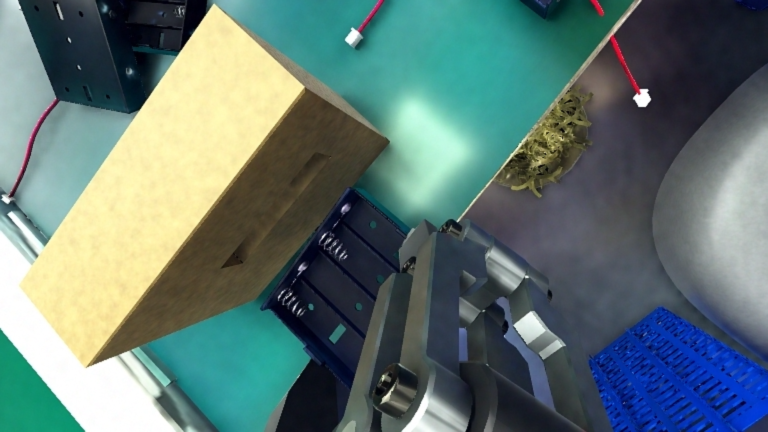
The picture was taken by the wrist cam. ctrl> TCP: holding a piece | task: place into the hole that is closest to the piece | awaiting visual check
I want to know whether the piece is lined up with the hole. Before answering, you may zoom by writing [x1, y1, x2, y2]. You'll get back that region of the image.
[140, 100, 390, 350]
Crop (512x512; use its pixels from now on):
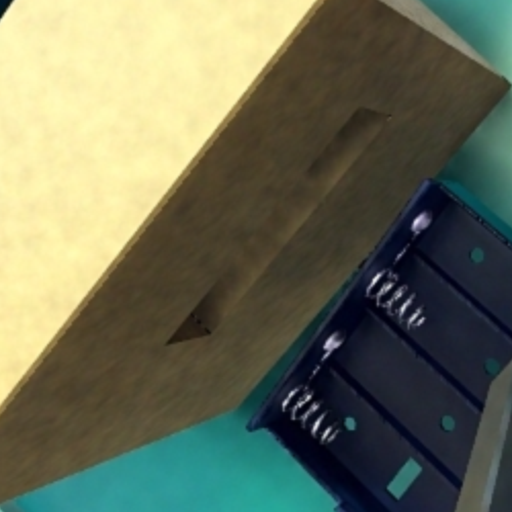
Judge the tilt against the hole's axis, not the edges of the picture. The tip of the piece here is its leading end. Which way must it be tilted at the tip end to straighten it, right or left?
right
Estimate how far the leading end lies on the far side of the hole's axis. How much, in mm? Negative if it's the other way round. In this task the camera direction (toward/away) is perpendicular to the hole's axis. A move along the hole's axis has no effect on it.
-0.4
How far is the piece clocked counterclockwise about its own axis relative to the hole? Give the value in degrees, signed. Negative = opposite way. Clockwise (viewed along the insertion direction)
2.0
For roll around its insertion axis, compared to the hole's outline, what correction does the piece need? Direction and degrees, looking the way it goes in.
Clockwise 2.0°
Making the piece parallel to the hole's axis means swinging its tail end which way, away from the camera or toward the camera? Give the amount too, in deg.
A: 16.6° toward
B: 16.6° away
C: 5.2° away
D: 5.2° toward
C
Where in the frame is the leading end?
(348, 301)
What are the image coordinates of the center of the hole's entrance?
(279, 229)
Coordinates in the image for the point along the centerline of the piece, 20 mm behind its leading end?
(420, 368)
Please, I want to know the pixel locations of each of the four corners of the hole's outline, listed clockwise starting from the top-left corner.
(359, 106), (391, 115), (210, 334), (163, 345)
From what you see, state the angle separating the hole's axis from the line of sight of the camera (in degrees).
69.7°
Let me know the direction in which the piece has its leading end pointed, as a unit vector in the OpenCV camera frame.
[-0.74, -0.63, 0.25]
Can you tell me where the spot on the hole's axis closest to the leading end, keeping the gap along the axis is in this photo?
(350, 301)
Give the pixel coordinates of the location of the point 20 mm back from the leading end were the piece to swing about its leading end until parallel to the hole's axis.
(419, 372)
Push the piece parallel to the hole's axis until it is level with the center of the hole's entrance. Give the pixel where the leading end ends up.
(277, 230)
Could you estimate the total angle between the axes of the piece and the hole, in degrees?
5.7°
